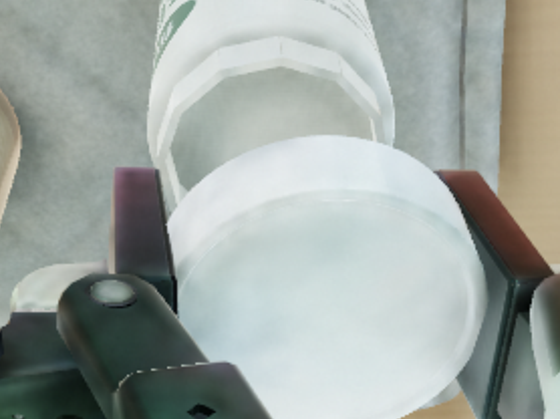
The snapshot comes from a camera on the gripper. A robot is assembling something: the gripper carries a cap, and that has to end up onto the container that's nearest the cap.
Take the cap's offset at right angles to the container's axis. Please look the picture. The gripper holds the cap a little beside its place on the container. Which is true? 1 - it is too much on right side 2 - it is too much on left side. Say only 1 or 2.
1
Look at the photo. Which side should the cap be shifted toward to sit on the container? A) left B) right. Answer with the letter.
A
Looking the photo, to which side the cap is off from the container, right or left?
Right
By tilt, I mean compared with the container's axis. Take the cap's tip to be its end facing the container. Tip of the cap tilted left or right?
Left
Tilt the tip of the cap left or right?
Right
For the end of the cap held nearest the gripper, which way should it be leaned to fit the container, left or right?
left
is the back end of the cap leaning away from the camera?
yes
